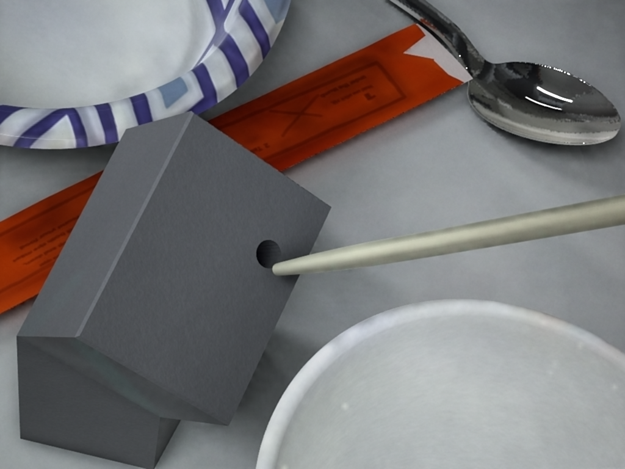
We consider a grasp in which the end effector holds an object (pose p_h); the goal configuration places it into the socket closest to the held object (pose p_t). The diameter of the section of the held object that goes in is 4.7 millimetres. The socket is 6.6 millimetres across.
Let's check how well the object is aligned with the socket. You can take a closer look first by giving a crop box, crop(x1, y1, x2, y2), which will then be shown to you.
crop(220, 210, 350, 340)
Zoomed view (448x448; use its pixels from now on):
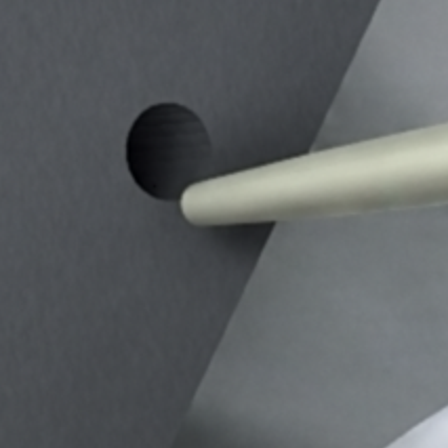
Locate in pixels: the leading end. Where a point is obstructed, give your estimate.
(194, 205)
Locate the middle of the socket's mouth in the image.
(168, 151)
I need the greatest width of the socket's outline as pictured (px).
99 px
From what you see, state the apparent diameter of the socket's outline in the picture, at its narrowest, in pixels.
86 px
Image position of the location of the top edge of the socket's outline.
(165, 102)
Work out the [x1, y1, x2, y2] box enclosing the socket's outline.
[125, 102, 211, 201]
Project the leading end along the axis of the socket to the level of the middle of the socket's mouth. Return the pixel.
(156, 208)
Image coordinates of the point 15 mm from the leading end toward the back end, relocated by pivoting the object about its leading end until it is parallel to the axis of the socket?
(313, 198)
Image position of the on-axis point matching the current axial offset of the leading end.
(206, 148)
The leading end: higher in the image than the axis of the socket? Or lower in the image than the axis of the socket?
Lower
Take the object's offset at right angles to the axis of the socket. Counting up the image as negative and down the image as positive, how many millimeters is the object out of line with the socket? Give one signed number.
+3.7 mm
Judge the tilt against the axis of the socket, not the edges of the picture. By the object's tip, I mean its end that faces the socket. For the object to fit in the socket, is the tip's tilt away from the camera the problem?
No
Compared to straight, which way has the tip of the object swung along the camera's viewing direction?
Toward the camera
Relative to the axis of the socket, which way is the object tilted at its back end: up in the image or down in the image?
Up
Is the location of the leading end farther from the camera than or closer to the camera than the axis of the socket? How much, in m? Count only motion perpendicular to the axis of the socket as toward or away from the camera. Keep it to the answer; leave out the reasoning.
Closer, 0.0012 m
